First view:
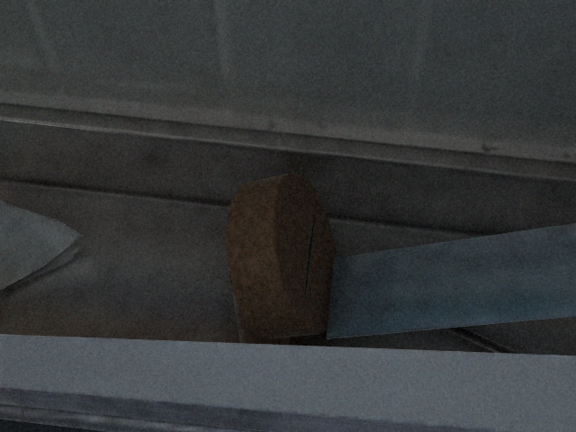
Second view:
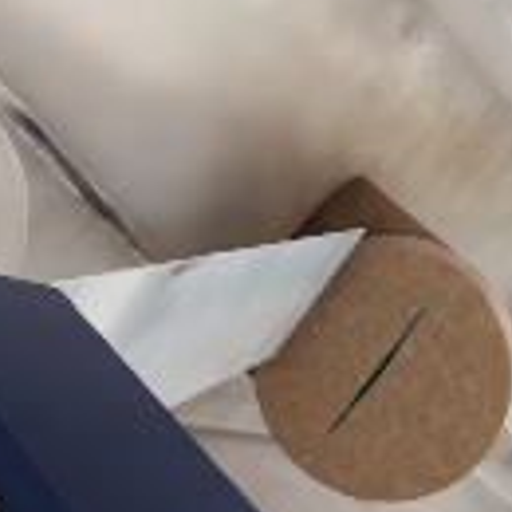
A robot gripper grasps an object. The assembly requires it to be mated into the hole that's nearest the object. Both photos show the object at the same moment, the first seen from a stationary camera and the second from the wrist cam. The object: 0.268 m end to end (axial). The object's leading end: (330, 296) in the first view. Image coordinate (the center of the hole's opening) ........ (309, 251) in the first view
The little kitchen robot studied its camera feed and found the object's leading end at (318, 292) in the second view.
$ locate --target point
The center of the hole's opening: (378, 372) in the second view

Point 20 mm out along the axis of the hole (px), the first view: (347, 245)
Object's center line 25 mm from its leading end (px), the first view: (376, 291)
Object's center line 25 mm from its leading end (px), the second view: (295, 300)
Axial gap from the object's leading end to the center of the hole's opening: 0.4 mm
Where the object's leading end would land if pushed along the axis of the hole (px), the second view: (319, 292)
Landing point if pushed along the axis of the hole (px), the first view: (329, 296)
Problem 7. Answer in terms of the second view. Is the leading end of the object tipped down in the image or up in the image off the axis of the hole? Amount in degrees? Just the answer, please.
Down, 1 degree
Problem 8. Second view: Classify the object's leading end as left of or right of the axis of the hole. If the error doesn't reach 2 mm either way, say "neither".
Left
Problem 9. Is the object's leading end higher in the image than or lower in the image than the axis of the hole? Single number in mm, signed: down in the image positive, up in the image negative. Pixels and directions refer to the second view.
-23.9
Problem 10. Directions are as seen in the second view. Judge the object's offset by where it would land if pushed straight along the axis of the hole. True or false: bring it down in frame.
True
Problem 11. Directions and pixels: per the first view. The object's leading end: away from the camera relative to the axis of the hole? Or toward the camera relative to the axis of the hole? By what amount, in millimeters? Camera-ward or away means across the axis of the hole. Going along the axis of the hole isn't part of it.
Away, 18.5 mm
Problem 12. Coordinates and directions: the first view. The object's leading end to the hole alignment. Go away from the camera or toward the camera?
Toward
